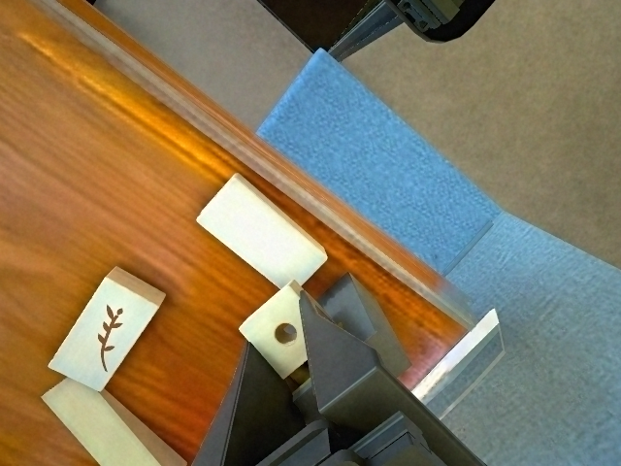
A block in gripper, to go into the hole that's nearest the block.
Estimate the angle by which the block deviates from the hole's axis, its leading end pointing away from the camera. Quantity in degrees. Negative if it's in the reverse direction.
-16
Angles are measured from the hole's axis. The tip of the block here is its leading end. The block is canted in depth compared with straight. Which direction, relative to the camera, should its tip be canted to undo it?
Away from the camera
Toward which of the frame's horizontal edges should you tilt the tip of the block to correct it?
Toward the top edge
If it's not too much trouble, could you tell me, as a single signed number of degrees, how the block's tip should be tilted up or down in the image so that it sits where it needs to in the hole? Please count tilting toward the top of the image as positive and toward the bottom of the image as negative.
+8°
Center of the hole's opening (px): [312, 362]
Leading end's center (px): [310, 353]
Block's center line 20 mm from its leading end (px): [281, 319]
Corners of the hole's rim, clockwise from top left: [285, 373], [335, 328], [342, 349], [286, 397]
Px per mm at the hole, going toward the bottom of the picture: 2.3
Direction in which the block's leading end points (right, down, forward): [0.66, 0.75, -0.01]
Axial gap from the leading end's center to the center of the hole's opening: 3 mm
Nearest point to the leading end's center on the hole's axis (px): [306, 357]
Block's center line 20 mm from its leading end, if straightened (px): [279, 325]
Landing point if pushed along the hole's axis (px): [315, 357]
